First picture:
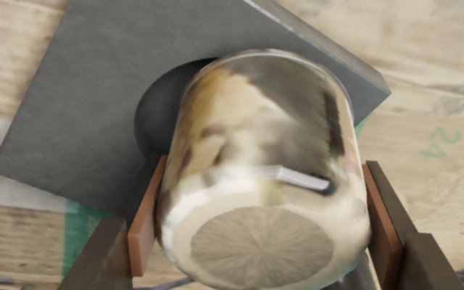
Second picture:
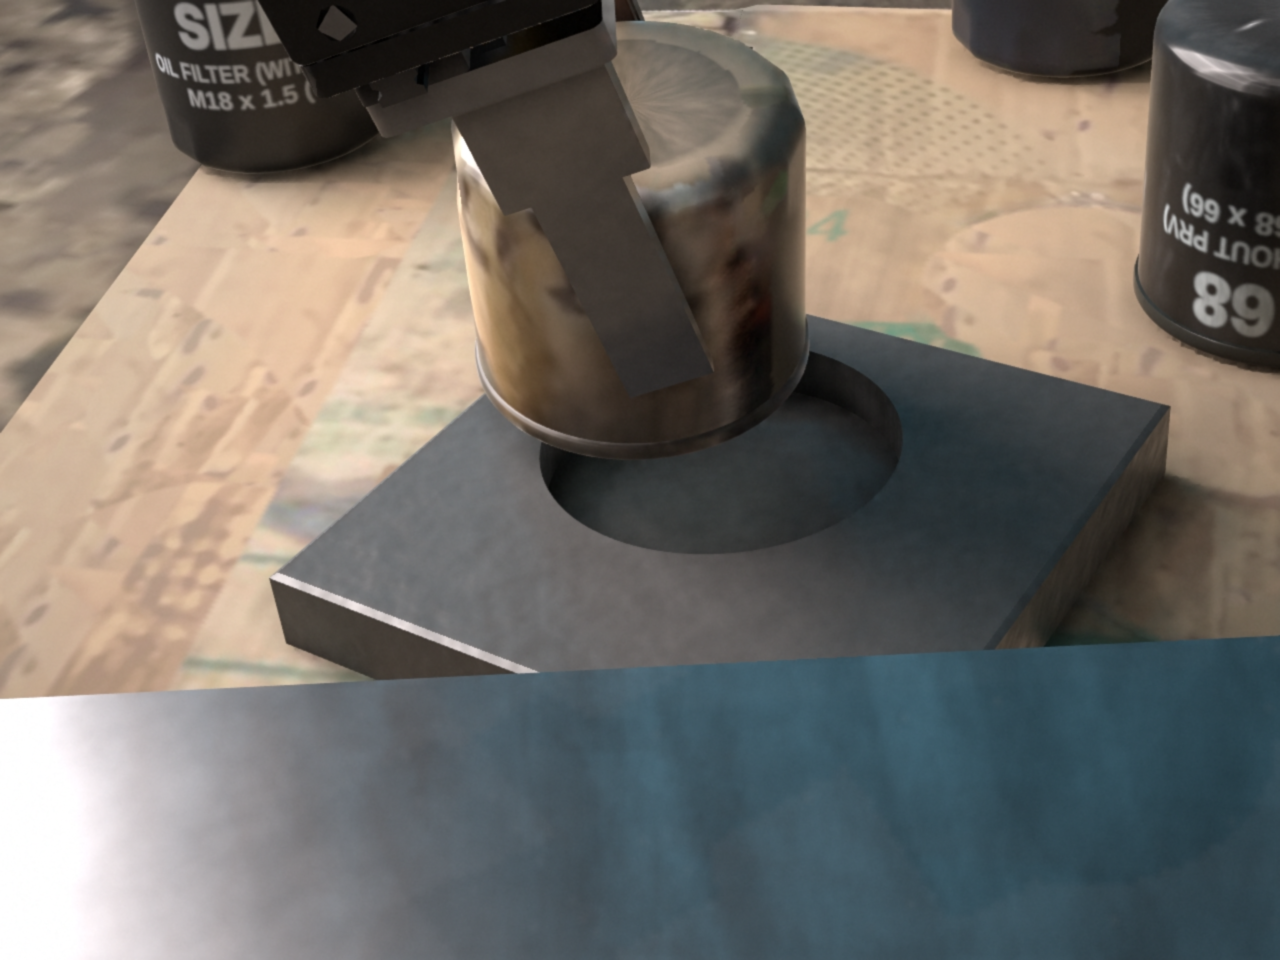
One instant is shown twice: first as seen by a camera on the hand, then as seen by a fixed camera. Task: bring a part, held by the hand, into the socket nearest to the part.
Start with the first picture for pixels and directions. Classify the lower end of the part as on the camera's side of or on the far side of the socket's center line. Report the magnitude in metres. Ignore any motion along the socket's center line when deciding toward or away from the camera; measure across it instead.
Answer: 0.0121 m to the camera's side
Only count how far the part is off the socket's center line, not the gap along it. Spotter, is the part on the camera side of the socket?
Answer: Yes
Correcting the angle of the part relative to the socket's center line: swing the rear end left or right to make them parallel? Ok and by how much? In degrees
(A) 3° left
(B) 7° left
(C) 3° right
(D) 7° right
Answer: D
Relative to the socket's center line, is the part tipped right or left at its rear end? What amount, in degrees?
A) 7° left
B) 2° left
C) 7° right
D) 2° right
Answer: A
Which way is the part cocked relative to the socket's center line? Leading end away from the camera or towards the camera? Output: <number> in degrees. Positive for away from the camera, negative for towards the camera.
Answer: -1
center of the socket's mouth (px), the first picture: (219, 131)
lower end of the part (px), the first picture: (263, 120)
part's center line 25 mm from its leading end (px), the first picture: (262, 166)
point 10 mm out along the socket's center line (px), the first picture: (220, 146)
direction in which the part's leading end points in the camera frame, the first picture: [0.06, -0.69, 0.73]
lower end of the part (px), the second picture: (642, 353)
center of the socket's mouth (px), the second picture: (719, 440)
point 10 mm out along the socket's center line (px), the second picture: (716, 399)
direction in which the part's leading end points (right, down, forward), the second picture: [0.05, 0.72, 0.69]
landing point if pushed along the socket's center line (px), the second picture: (647, 398)
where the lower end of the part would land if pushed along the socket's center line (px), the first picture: (260, 103)
